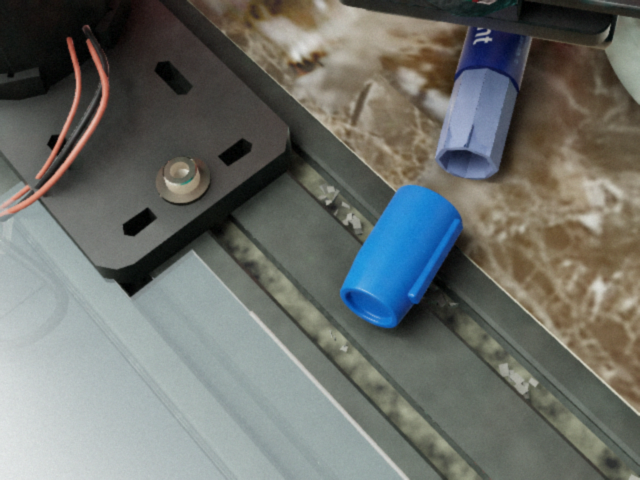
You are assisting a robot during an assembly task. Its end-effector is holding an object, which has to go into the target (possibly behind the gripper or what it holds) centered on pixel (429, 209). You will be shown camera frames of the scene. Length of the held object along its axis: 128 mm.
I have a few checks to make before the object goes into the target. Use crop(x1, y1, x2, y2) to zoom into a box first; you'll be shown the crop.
crop(340, 0, 640, 300)
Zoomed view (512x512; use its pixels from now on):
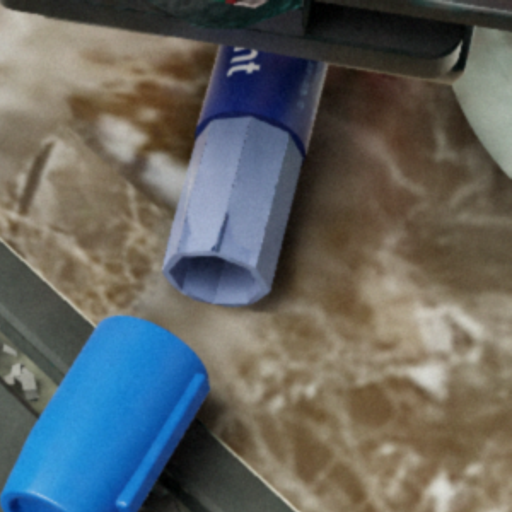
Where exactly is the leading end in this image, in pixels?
(215, 280)
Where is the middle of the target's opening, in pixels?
(153, 356)
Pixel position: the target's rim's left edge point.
(102, 326)
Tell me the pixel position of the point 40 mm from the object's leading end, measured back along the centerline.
(264, 91)
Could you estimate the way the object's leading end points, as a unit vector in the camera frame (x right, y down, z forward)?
[-0.28, 0.87, -0.41]
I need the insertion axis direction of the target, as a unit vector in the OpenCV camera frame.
[-0.51, 0.76, -0.40]
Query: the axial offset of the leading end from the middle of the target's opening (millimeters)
20.1 mm
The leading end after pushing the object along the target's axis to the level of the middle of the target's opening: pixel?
(160, 370)
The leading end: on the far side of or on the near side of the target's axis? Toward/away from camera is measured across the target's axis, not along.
far side
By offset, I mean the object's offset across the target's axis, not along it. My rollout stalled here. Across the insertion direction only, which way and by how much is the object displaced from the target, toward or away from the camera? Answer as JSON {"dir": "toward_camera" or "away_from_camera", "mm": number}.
{"dir": "away_from_camera", "mm": 2.7}
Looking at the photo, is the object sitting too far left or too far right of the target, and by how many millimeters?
Too far right, 2.1 mm
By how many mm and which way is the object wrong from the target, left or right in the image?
2.1 mm right
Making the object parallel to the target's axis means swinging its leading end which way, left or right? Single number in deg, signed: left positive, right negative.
14.5
